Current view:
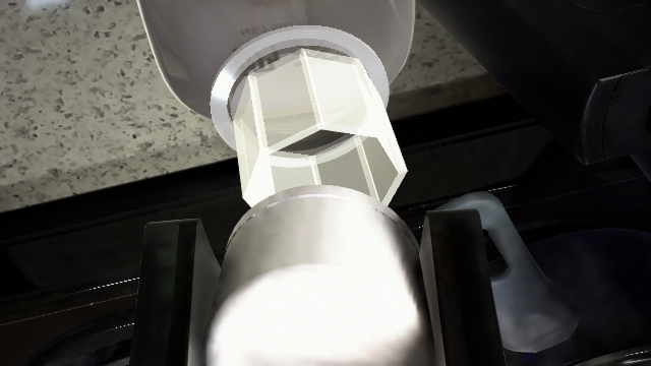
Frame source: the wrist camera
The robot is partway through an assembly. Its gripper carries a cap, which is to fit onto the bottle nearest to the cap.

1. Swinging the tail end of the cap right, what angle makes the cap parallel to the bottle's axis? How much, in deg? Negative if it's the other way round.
8
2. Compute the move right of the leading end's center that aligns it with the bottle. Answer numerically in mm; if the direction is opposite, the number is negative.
3.7
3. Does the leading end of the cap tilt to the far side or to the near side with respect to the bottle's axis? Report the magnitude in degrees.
22° to the far side
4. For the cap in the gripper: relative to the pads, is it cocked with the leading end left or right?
Right
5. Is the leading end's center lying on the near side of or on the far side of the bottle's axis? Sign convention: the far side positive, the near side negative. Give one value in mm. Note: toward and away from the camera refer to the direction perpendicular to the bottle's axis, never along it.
8.6
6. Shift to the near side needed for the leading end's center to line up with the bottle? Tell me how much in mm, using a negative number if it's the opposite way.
8.6
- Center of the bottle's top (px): [327, 185]
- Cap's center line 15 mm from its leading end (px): [320, 331]
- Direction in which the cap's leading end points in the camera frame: [0.02, -0.44, 0.90]
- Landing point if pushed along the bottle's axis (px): [313, 224]
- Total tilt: 23°
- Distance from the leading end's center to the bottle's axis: 9.4 mm
